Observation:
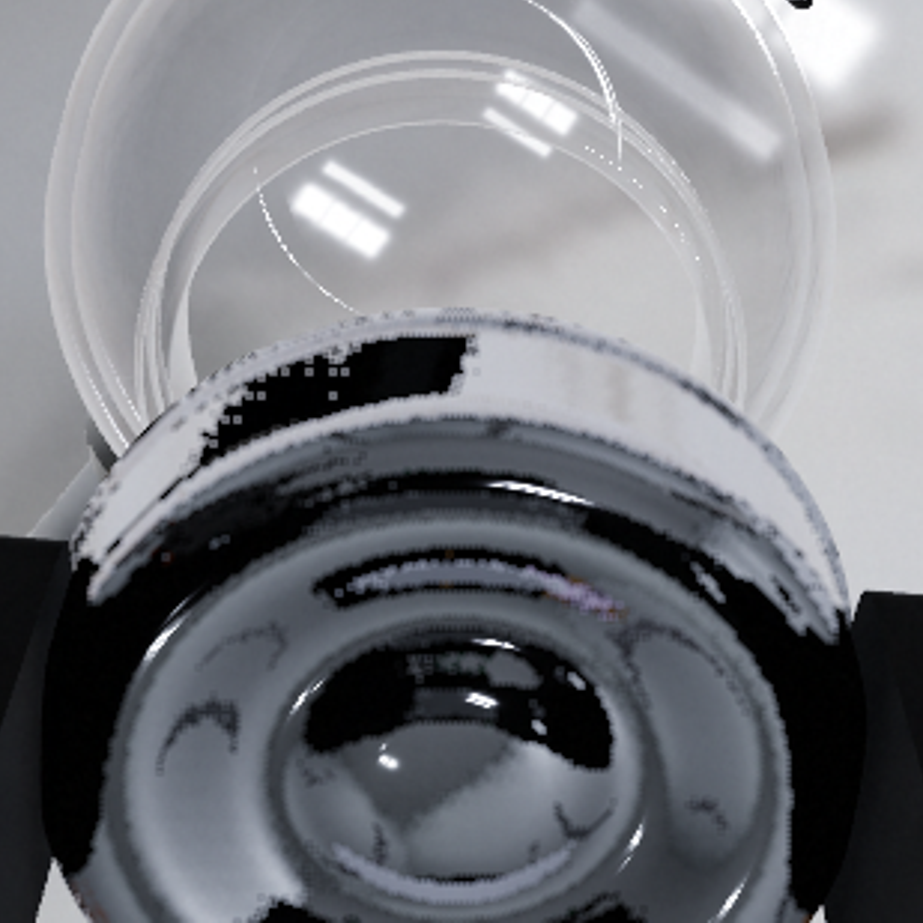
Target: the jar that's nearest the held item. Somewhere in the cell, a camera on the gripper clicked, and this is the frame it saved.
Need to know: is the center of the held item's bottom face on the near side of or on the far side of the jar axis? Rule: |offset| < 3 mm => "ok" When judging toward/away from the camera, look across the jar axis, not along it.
Far side
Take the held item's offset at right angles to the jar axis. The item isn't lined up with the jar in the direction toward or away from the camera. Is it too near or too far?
Too far
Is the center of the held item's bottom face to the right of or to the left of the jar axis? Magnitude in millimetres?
1 mm right
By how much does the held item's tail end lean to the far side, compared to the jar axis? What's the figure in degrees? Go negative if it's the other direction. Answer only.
7
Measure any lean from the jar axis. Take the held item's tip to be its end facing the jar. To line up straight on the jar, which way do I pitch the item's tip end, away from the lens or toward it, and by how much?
Away from the lens, 7°
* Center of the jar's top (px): x=443, y=392
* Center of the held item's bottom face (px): x=455, y=664
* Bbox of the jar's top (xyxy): [142, 100, 738, 660]
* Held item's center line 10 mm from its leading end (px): x=455, y=754
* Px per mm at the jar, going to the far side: 12.0
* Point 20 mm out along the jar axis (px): x=441, y=488
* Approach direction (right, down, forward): [-0.06, -0.33, 0.94]
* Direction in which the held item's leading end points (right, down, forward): [-0.05, -0.45, 0.89]
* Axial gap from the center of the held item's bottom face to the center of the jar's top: 32 mm
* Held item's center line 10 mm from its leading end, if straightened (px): x=456, y=737
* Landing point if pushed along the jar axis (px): x=455, y=484
